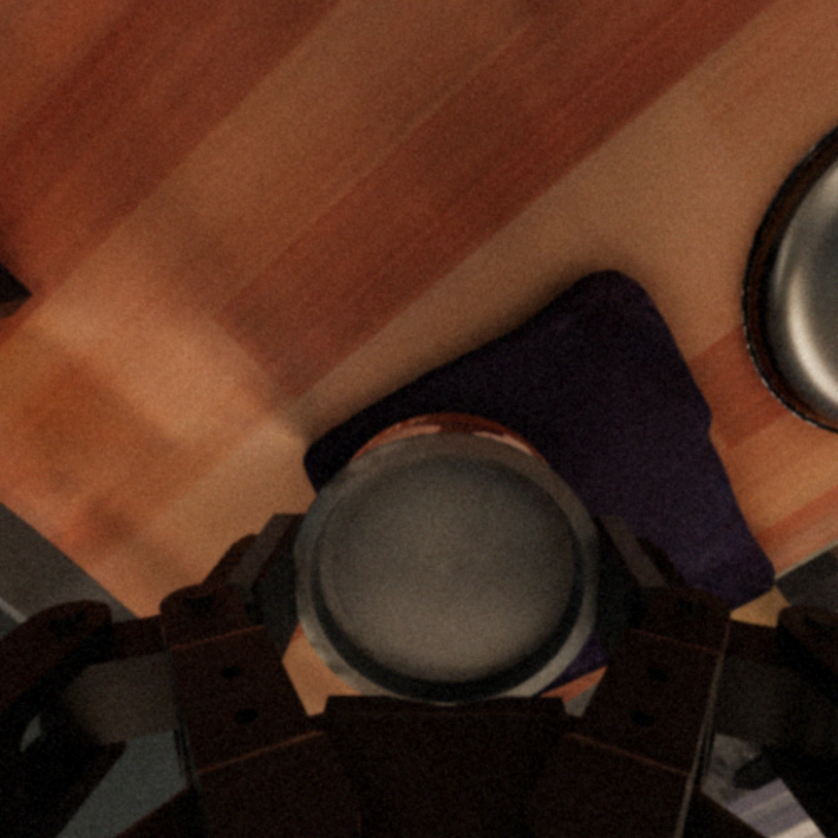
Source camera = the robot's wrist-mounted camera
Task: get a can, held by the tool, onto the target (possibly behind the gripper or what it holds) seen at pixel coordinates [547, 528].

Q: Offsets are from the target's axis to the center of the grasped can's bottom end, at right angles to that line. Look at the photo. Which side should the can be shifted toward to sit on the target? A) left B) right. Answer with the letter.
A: B
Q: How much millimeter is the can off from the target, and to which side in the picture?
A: 26 mm to the left
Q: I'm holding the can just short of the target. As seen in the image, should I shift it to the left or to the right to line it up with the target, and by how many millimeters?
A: To the right, 26 mm
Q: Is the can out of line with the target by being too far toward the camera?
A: Yes
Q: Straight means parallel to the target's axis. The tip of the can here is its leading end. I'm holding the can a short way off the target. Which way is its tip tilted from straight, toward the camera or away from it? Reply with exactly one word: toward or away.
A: away
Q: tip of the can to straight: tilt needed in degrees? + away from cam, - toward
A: -8°
